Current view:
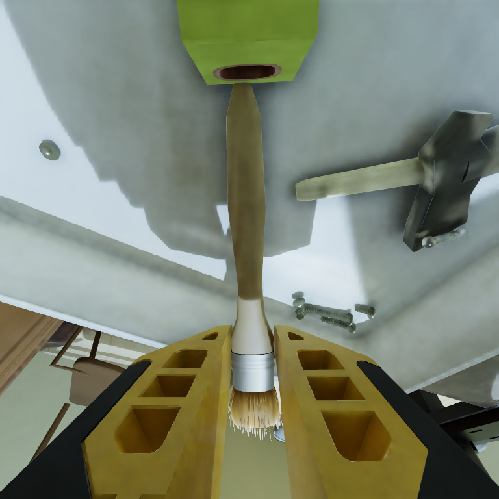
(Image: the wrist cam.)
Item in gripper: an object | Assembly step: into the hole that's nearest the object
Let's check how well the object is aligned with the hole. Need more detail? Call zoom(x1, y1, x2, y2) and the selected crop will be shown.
zoom(130, 10, 360, 240)
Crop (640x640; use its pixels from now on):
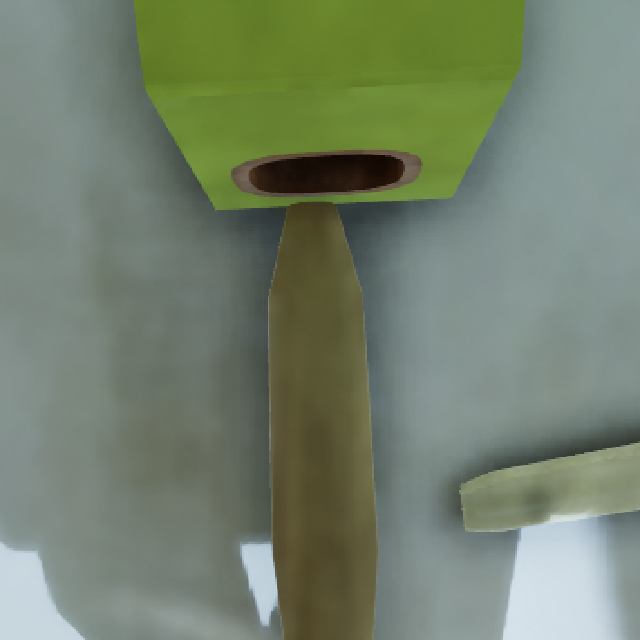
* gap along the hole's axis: 0.0020 m
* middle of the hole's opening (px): (326, 175)
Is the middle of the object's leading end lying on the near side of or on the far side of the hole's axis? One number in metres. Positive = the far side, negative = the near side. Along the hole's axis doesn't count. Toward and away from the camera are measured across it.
0.0025
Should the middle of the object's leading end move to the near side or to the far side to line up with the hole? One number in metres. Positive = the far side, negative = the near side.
-0.0025
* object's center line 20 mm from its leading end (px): (320, 424)
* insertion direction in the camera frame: [-0.04, -0.92, -0.39]
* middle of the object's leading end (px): (312, 210)
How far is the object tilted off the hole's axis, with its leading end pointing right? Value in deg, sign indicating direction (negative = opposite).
0
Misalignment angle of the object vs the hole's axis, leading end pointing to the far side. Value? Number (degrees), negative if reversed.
4
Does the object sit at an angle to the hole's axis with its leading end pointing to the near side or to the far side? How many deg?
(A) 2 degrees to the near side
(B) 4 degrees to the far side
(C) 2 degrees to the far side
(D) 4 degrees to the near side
B
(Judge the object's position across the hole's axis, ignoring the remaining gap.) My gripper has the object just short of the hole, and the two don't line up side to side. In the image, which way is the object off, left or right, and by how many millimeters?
Left, 1.6 mm
